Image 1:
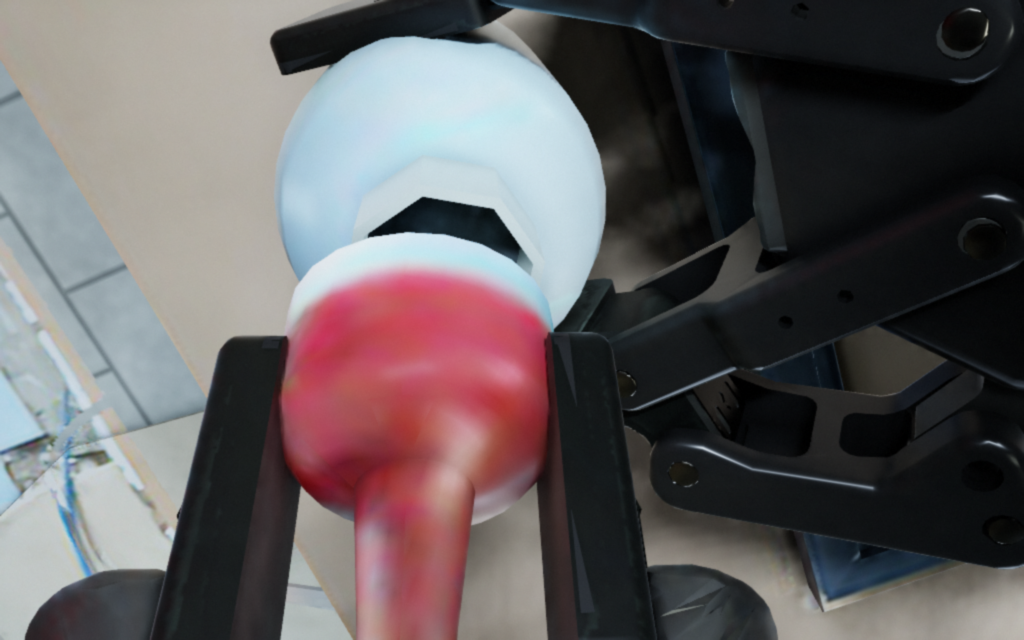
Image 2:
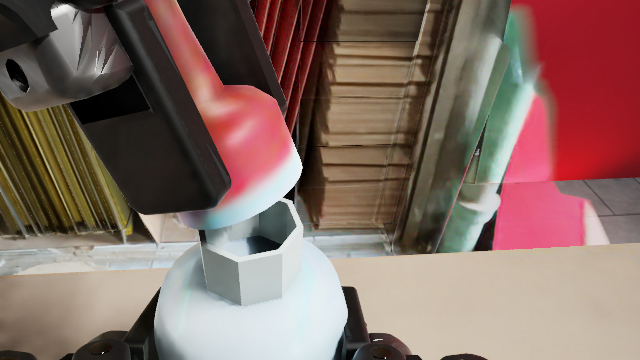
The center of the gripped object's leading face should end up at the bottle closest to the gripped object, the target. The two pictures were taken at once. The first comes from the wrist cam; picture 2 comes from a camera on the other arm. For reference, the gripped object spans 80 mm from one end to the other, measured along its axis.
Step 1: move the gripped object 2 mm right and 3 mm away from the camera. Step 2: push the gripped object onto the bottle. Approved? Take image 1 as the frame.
Not yet. That move goes the wrong way. Tilt the gripped object's tail end 22 degrees toward the camera, pivoting on its leading end. Shift the gripped object 2 mm right and 3 mm toward the camera. Then push it straight on.
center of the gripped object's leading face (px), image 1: (422, 329)
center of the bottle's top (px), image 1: (443, 284)
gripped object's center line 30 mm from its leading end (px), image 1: (412, 553)
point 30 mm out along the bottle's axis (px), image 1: (444, 396)
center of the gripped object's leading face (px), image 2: (241, 187)
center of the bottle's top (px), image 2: (249, 221)
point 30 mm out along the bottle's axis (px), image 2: (242, 110)
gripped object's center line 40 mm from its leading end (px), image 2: (159, 18)
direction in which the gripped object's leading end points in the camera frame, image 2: [0.31, 0.82, 0.47]
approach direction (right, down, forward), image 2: [-0.05, 0.79, 0.61]
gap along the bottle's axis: 8 mm
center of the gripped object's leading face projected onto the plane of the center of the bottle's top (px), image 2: (242, 212)
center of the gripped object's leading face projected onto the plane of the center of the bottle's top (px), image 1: (423, 304)
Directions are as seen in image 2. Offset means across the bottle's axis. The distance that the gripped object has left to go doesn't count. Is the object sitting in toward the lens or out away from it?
out
